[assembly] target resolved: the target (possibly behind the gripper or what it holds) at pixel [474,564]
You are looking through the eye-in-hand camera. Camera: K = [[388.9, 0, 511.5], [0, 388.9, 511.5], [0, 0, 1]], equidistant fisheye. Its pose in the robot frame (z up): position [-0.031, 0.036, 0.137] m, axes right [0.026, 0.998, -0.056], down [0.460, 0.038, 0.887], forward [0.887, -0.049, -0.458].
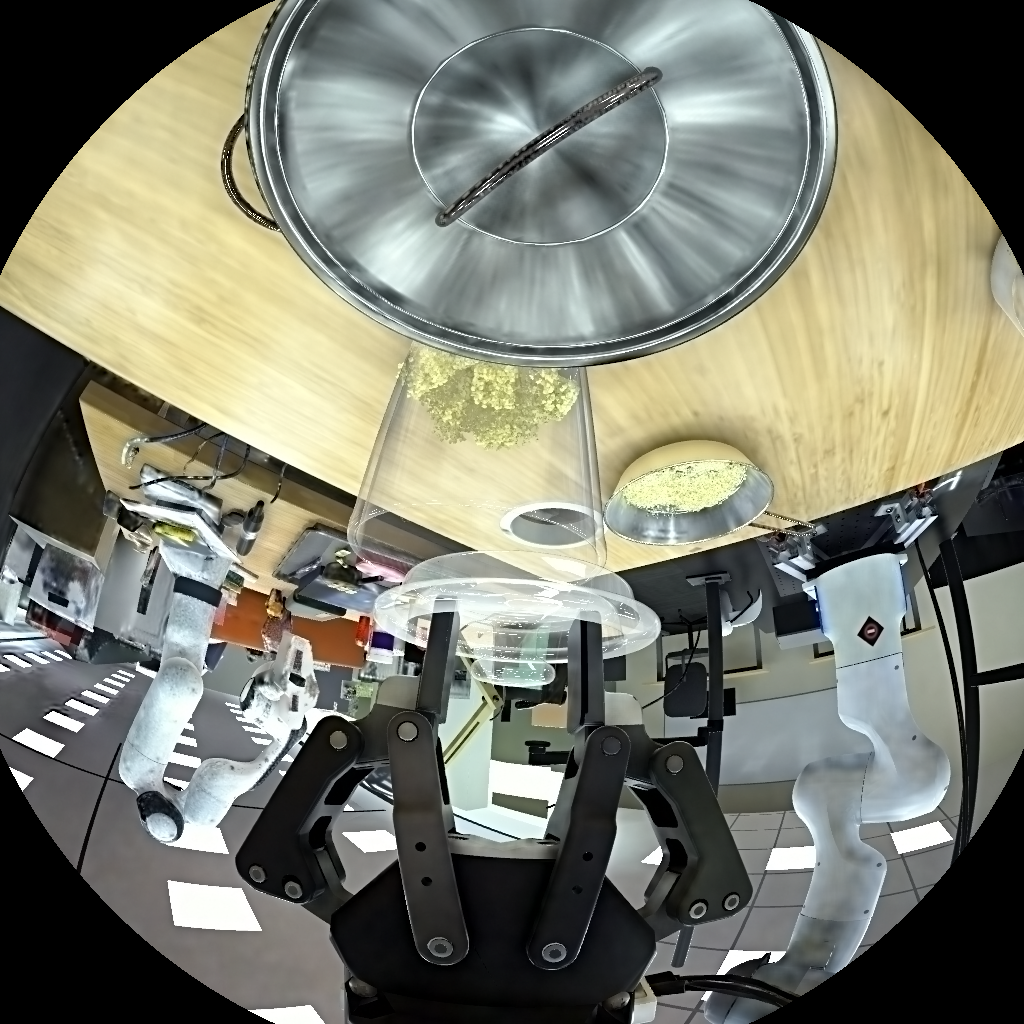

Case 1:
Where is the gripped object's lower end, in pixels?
(517, 595)
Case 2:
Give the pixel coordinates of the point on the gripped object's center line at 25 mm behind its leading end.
(512, 670)
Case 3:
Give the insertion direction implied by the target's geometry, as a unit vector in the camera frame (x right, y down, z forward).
[0.06, -0.89, 0.46]
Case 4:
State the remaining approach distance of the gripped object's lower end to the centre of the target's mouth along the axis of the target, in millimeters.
9 mm
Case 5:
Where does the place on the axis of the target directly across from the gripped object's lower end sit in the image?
(472, 590)
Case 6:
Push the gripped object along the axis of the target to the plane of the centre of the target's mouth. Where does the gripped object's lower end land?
(519, 570)
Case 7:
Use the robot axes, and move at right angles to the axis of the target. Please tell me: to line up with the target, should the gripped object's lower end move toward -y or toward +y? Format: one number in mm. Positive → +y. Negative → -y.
-15
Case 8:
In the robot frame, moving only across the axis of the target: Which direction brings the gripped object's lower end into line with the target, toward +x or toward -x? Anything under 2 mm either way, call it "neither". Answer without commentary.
-x
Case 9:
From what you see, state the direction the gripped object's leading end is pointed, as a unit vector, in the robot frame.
[0.06, 0.01, -1.00]
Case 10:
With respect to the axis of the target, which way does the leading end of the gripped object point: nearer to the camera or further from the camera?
Further
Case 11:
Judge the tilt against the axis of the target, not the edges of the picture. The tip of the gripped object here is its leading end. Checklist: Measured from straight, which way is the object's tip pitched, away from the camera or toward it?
The tip is pitched 3° away from the camera.
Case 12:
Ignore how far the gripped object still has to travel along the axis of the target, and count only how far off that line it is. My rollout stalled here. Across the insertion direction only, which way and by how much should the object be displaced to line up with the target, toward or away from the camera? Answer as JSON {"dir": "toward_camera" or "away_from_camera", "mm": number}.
{"dir": "toward_camera", "mm": 3}
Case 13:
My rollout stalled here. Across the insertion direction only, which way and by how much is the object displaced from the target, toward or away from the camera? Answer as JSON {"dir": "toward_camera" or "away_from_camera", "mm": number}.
{"dir": "away_from_camera", "mm": 3}
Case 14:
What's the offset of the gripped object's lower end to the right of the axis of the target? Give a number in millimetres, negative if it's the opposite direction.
+15
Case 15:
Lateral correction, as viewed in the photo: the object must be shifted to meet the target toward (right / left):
Left
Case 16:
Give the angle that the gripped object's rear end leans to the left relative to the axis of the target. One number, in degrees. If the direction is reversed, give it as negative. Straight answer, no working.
+1
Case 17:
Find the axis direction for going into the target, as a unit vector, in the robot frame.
[0.00, 0.00, -1.00]
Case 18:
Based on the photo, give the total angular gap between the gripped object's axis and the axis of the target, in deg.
3 degrees
